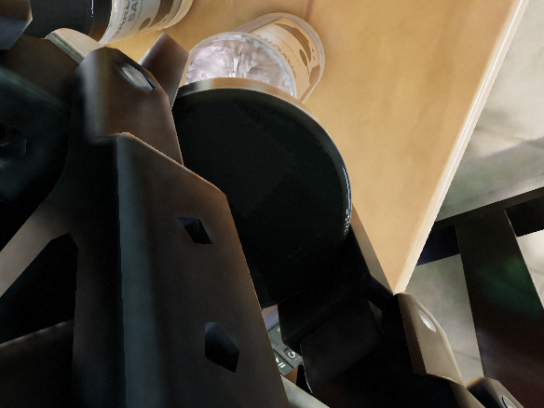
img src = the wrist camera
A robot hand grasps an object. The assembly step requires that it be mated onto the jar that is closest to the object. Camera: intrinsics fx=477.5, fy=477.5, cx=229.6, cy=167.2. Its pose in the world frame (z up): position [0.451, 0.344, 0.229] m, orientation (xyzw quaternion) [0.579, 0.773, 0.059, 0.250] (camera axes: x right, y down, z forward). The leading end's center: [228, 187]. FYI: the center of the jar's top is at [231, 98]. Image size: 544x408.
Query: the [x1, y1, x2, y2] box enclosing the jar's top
[174, 34, 292, 156]
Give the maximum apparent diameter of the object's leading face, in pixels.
221 px
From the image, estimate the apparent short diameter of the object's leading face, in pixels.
204 px
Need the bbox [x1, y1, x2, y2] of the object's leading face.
[117, 76, 338, 281]
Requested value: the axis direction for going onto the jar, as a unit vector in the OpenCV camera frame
[0.32, -0.38, 0.87]
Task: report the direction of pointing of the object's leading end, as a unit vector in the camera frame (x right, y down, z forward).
[-0.01, -0.35, 0.94]
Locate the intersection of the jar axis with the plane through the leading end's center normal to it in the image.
[129, 180]
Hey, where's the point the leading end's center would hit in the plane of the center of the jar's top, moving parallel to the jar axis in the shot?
[297, 98]
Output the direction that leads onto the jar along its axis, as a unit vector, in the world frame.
[0.00, 0.00, -1.00]
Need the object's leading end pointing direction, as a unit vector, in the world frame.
[0.13, -0.30, -0.94]
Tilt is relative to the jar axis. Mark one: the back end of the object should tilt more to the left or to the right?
left
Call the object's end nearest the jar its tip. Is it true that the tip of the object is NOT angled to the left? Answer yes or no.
no
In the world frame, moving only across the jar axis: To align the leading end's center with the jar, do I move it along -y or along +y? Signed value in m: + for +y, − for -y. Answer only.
-0.0221
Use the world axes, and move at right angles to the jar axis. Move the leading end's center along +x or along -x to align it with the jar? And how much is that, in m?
+x, 0.0068 m
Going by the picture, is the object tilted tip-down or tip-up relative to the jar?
tip-down
